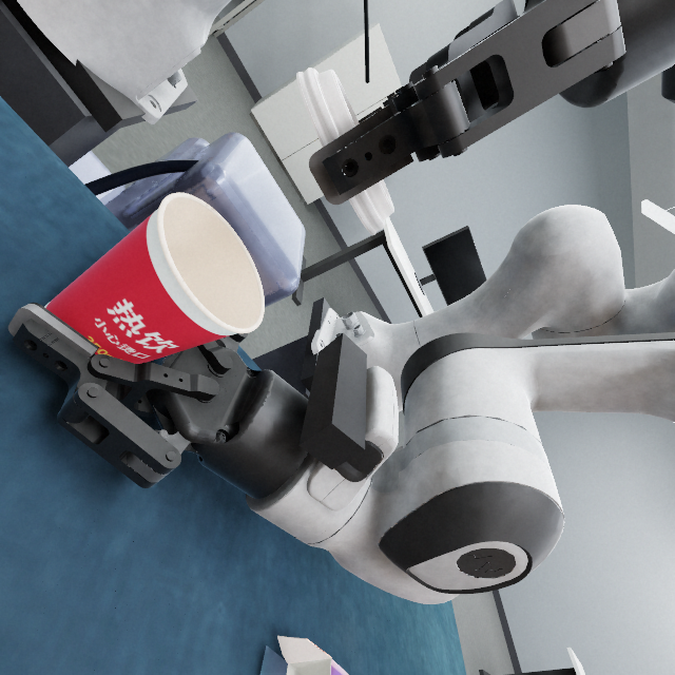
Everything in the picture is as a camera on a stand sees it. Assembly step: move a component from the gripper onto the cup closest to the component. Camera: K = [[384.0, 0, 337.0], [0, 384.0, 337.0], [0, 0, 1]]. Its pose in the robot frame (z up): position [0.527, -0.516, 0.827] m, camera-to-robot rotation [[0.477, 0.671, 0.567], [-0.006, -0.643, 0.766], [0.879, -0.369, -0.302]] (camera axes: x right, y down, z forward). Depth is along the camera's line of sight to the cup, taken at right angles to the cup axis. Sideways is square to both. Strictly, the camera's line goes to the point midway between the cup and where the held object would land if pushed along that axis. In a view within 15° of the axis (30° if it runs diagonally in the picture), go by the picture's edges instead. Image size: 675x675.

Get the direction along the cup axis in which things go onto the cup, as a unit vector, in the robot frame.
[0.00, 0.00, -1.00]
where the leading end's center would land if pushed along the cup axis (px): (221, 227)
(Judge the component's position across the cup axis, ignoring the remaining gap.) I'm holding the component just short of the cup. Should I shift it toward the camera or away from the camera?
I should shift it toward the camera.
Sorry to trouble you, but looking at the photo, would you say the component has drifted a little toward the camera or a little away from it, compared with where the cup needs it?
away
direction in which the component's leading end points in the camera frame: [-0.88, 0.37, 0.29]
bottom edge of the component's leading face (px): (374, 233)
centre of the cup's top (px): (220, 262)
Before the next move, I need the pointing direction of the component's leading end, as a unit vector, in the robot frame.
[-0.01, -0.01, -1.00]
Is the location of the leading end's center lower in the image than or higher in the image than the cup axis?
higher
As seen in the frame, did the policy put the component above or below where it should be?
Above
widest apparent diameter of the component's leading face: 179 px
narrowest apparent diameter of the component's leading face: 18 px
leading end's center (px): (339, 159)
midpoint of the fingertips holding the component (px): (321, 173)
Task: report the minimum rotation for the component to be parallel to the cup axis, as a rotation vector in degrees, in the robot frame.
[1, 0, 0]
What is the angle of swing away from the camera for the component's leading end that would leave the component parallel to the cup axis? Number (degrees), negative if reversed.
0.7
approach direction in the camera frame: [-0.88, 0.37, 0.30]
